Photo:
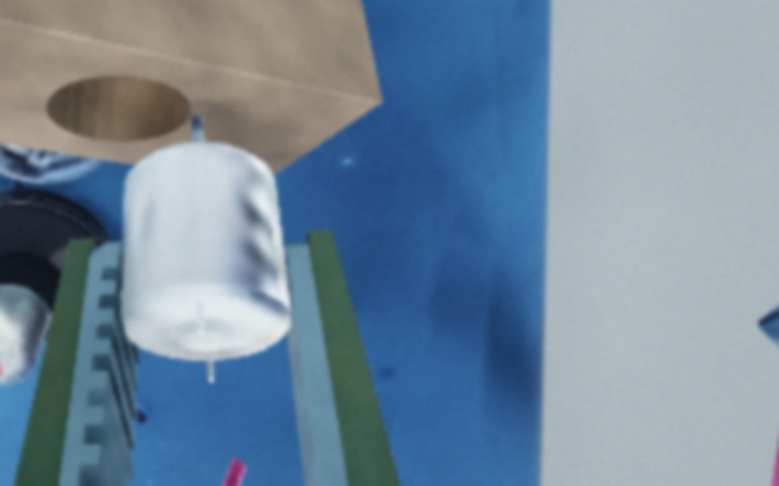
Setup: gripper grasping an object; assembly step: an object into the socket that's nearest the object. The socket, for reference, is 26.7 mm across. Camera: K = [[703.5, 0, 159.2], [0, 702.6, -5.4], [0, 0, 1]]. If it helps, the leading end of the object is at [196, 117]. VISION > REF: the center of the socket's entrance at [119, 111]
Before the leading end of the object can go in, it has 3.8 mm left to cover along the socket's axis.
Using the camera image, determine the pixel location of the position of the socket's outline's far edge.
[122, 141]
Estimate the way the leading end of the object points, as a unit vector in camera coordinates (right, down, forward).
[0.01, -0.69, 0.73]
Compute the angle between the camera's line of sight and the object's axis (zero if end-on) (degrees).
53
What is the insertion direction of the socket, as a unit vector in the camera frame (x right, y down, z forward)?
[0.00, -0.81, 0.59]
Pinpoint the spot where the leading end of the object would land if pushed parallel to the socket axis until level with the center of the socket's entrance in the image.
[195, 97]
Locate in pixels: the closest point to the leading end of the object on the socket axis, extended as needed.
[118, 130]
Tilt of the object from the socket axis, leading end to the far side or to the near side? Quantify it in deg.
11° to the far side
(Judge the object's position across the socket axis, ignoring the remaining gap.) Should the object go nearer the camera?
No
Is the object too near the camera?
Yes
